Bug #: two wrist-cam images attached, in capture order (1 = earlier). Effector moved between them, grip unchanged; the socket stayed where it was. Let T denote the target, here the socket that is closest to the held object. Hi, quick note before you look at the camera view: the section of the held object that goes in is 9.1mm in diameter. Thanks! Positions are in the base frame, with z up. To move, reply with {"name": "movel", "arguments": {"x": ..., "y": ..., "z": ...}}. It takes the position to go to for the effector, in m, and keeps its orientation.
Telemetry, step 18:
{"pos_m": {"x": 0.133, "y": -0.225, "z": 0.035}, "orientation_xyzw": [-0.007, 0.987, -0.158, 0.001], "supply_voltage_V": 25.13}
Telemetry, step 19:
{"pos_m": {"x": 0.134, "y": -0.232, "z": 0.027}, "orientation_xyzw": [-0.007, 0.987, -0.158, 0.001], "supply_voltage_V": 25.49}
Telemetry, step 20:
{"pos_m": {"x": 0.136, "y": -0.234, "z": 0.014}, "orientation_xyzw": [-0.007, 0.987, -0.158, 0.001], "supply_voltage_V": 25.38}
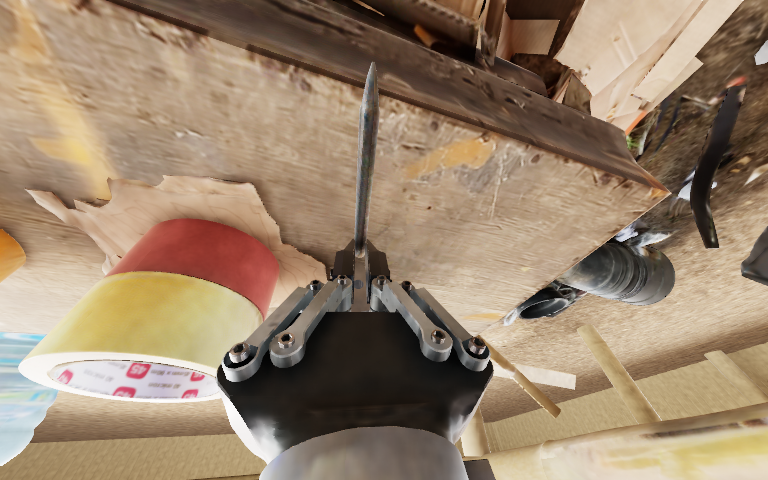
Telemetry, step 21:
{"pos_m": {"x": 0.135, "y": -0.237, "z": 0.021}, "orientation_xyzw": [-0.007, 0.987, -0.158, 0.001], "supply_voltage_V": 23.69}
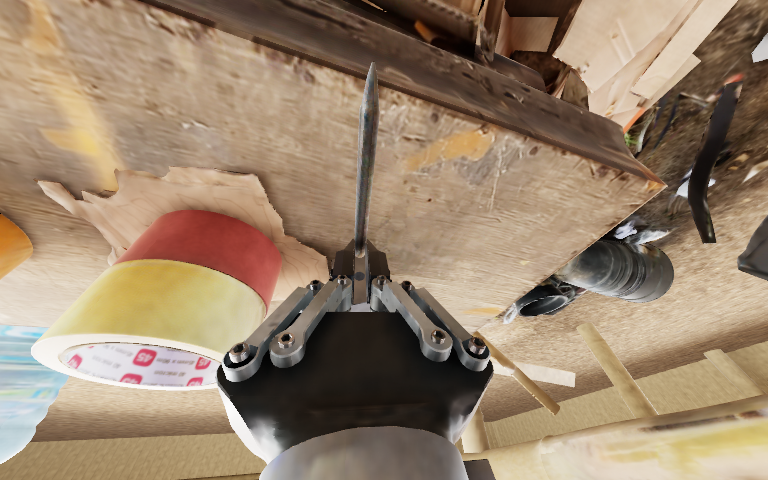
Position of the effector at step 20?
{"x": 0.136, "y": -0.234, "z": 0.014}
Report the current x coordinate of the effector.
0.135
